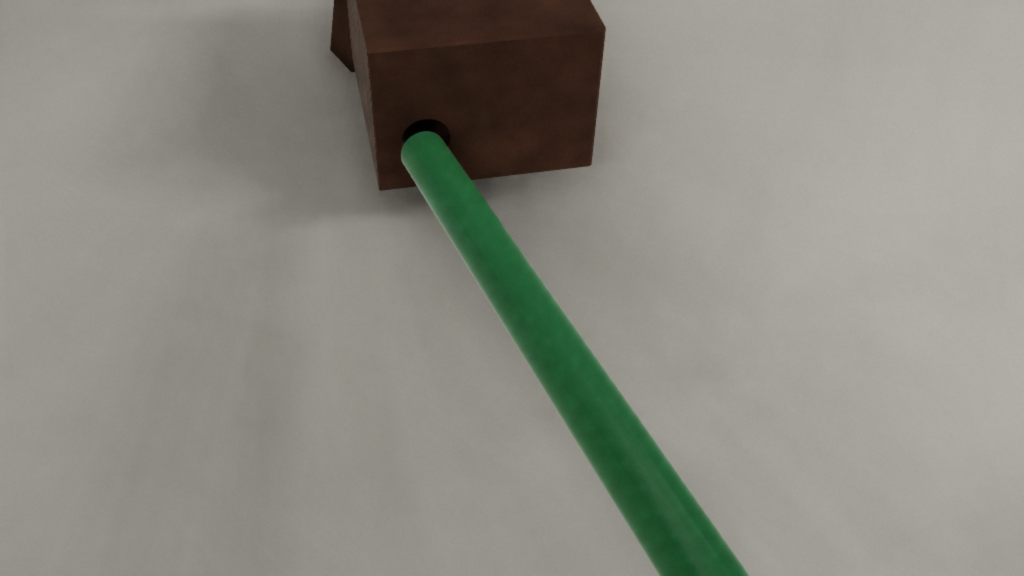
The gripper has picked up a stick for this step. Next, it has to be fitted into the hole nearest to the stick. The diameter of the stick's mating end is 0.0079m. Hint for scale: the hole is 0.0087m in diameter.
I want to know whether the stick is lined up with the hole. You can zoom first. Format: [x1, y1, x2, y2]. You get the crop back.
[340, 50, 570, 280]
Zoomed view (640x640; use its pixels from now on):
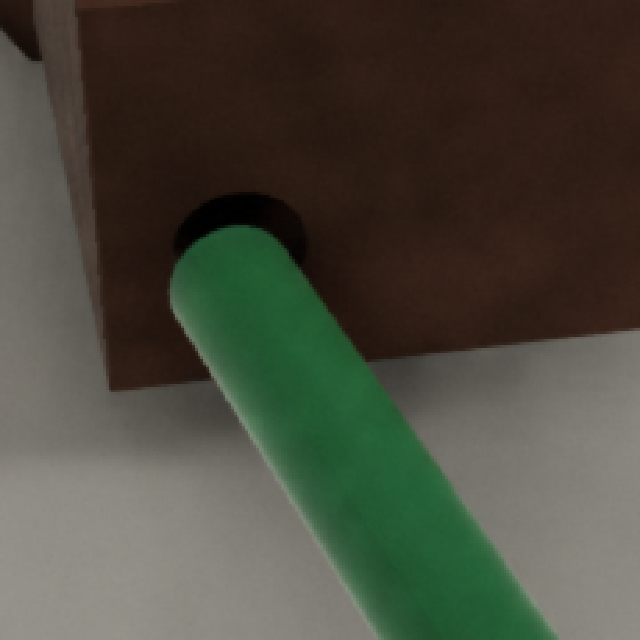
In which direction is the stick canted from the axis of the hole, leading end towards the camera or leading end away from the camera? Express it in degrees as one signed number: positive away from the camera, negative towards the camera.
4
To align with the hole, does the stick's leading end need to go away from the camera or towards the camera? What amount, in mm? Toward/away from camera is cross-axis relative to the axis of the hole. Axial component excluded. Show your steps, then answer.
Leading end at [230, 283], hole at [240, 248]
Gap along the axis ≈ 8.1 mm
Pushed straight in, it lands at [210, 207]
Its miss has a component of 47.5 px towards the camera
Scale that way ≈ 12.99 px/mm
Offset = 47.5 / 12.99 = 3.7 mm
Answer: away, 3.7 mm
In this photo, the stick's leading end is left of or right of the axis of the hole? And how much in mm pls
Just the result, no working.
left, 1.1 mm
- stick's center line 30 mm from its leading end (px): [414, 557]
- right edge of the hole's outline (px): [306, 231]
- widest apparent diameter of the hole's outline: 137 px
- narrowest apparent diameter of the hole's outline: 109 px
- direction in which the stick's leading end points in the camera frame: [-0.39, -0.58, 0.71]
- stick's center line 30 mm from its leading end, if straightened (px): [319, 618]
